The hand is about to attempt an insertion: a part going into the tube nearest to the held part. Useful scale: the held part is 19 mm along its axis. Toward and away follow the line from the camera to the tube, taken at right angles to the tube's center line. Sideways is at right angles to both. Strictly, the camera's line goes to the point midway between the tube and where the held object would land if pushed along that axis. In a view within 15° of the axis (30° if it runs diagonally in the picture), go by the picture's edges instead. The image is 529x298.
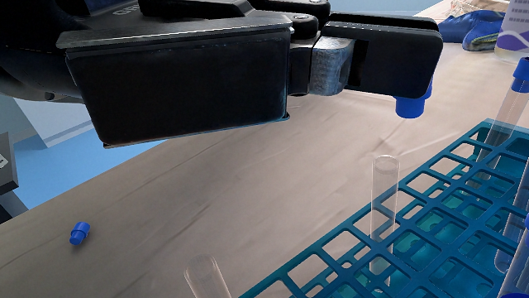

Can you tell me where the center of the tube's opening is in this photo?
(385,162)

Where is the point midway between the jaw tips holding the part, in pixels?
(431,58)

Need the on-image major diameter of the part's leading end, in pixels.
28 px

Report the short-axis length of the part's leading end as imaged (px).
12 px

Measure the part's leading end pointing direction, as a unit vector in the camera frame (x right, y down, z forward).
[0.18, 0.82, 0.55]

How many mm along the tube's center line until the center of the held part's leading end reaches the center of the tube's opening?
27 mm

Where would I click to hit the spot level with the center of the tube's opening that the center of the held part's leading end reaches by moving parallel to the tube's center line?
(404,167)

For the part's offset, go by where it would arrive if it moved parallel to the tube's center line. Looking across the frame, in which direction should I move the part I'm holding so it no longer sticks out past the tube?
To the left.

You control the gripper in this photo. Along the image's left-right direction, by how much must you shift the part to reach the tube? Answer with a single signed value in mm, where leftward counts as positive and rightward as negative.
+8 mm

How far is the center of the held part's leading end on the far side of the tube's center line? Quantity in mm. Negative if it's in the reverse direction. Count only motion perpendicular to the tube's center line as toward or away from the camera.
-2

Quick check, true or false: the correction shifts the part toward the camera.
False
